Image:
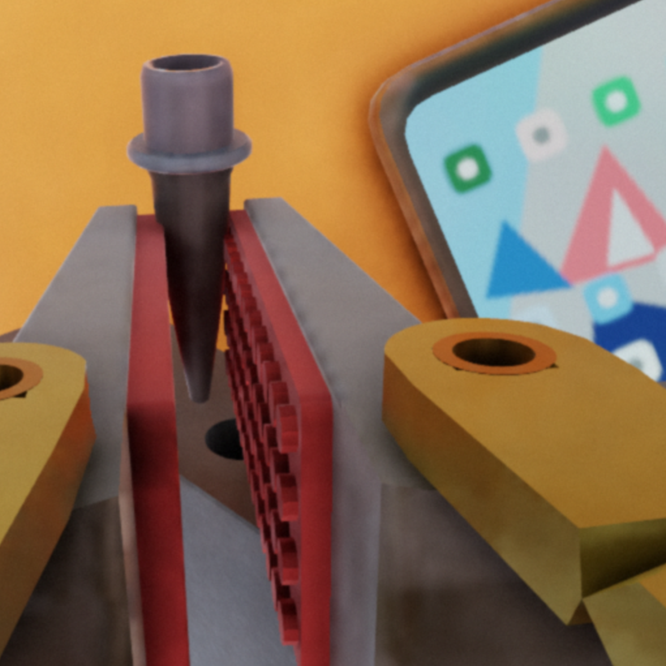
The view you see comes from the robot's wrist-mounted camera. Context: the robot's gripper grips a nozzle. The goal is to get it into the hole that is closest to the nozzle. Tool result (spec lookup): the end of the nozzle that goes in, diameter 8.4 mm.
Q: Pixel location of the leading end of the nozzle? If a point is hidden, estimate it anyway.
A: (199, 400)
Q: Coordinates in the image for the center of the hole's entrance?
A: (241, 438)
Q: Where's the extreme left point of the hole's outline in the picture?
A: (204, 438)
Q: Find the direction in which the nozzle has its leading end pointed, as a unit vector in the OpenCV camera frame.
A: [0.04, 0.86, 0.51]
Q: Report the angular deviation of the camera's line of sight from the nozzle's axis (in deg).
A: 57°
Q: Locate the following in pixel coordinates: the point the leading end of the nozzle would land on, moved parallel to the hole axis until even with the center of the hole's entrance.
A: (201, 455)
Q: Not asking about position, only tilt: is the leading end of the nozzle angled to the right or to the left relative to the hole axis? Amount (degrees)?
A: right, 1°
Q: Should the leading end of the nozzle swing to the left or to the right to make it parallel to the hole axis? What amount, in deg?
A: left, 1°
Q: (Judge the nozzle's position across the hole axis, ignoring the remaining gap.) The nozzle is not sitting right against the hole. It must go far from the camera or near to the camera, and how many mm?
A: Far from the camera, by 4.0 mm.
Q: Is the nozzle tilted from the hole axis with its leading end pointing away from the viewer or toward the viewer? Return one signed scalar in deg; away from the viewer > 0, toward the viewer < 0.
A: 0
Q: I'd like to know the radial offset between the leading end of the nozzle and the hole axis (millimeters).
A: 6.7 mm
